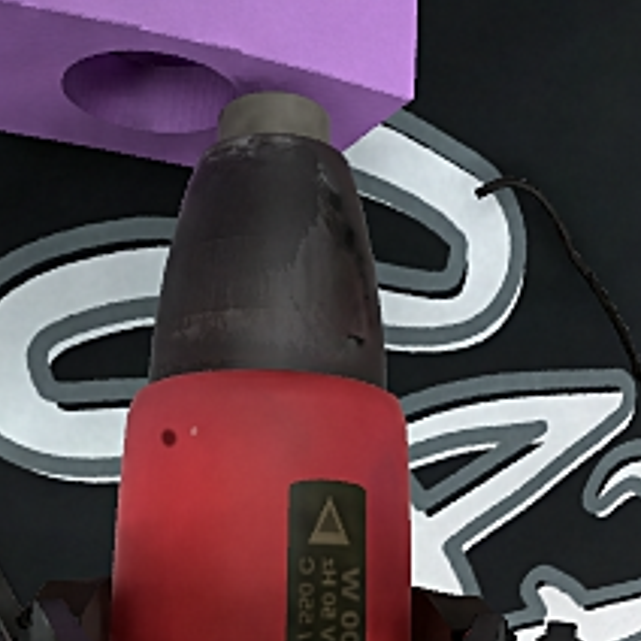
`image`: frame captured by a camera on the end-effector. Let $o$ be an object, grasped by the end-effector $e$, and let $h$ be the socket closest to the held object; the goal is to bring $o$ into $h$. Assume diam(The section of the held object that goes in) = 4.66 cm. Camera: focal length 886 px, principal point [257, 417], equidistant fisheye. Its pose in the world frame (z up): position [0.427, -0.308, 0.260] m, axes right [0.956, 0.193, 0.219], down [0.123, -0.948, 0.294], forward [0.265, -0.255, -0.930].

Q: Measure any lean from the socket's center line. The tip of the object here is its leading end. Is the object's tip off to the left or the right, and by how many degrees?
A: The left, 3°
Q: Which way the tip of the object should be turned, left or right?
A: It should be turned to the right.
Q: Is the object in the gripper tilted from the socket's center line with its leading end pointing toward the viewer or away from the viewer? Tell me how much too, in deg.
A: Away, 5°
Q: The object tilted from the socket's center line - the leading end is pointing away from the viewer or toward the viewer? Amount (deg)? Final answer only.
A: Away, 5°
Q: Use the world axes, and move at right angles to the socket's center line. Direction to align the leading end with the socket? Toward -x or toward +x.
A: -x
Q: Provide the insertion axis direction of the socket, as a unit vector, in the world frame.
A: [0.00, 0.93, -0.37]
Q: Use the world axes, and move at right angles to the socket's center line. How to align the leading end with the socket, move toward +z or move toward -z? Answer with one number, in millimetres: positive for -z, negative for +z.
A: 10.3
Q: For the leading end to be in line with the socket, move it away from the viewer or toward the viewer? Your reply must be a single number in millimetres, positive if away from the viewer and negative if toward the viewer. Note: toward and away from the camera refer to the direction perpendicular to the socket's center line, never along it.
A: 4.8
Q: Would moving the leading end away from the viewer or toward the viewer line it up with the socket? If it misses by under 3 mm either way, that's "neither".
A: Away
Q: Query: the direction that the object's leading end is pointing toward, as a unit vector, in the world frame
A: [-0.04, 0.89, -0.46]
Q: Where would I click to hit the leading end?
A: [274, 119]
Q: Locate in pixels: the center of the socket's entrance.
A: [150, 94]
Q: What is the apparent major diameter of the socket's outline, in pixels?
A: 182 px
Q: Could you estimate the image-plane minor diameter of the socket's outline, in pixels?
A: 79 px
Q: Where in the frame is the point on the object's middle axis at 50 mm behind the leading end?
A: [270, 283]
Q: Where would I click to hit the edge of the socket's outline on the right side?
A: [241, 105]
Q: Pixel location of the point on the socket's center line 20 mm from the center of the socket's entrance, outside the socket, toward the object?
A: [141, 157]
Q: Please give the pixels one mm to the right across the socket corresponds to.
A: 3.4
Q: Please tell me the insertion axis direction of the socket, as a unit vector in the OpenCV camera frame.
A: [0.10, -0.99, 0.11]
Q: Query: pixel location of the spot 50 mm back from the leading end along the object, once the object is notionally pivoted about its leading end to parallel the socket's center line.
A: [257, 287]
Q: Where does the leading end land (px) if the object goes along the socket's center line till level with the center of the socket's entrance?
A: [276, 102]
